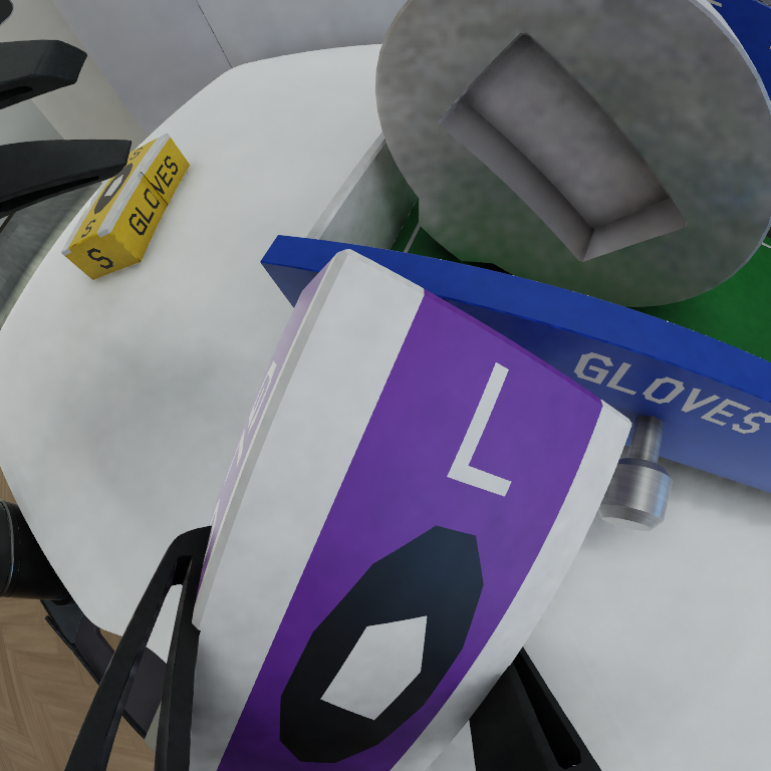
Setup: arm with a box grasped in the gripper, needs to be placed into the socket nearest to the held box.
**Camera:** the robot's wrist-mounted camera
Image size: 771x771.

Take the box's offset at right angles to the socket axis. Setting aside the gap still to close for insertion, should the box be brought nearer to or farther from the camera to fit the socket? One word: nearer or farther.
nearer

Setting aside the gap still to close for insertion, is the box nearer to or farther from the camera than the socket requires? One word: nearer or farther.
farther

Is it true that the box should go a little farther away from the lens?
No

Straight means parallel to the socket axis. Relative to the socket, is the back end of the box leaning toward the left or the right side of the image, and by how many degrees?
Toward the right side, 6 degrees

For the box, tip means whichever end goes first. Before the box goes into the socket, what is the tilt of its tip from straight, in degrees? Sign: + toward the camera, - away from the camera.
+13°
